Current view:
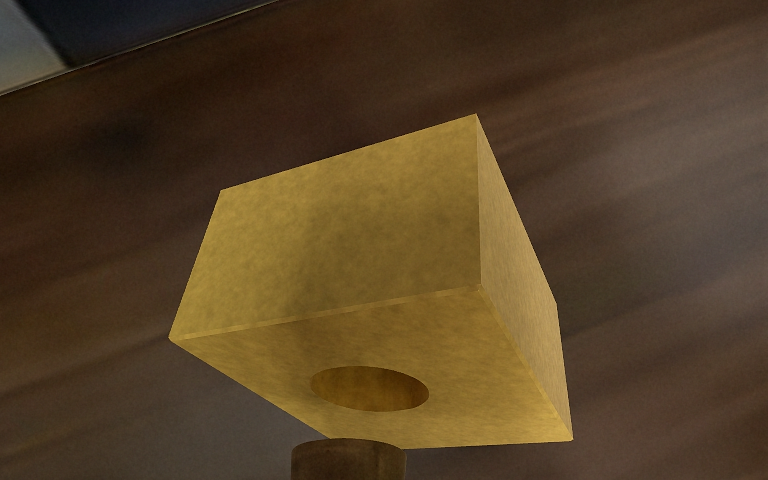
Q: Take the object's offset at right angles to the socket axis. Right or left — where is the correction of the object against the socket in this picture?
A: Right
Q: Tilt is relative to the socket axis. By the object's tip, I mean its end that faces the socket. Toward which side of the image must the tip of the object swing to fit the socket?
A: Right
